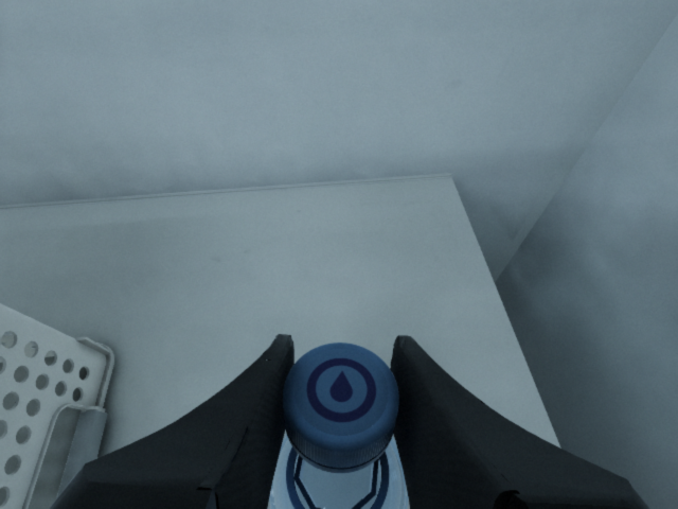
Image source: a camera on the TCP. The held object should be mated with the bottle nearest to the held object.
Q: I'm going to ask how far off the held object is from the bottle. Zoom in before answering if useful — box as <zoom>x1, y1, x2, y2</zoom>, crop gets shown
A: <zoom>220, 249, 480, 509</zoom>
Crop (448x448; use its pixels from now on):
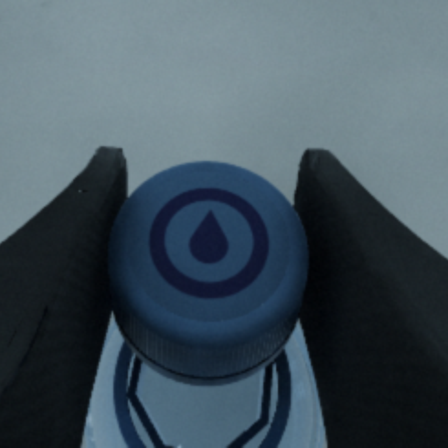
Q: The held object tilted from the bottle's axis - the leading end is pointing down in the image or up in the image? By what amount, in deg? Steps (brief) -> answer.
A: Leading end at [205, 282]
10 mm back along its center line: [208, 250]
If it were straight, that would be at [205, 268]
The difference has a component of 18.3 px up in the image
At about 6.85 px/mm, that's 18.3 / 6.85 = 2.7 mm
Its back end leans asin(2.7 / 10) = 16° that way, so its leading end points down in the image
Answer: Down, 16°
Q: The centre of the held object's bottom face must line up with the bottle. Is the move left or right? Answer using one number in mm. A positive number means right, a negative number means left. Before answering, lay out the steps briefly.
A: Leading end at [205, 282], bottle at [201, 374]
Gap along the axis ≈ 11.8 mm
Pushed straight on, it lands at [206, 296]
Its miss has a component of 5.0 px right
Scale that way ≈ 5.7 px/mm
Offset = 5.0 / 5.7 = 0.9 mm
Answer: -0.9
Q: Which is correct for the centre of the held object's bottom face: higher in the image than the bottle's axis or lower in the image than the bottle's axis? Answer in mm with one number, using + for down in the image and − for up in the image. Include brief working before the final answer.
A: Leading end at [205, 282], bottle at [201, 374]
Gap along the axis ≈ 11.8 mm
Pushed straight on, it lands at [206, 296]
Its miss has a component of 78.2 px up in the image
Scale that way ≈ 6.4 px/mm
Offset = 78.2 / 6.4 = 12.2 mm
Answer: -12.2
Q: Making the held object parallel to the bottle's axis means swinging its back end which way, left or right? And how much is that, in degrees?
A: Left, 2°
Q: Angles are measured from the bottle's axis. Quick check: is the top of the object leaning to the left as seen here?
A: No.
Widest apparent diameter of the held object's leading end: 191 px
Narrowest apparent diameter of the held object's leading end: 186 px
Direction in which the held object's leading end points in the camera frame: [-0.03, 0.78, 0.63]
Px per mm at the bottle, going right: 5.9
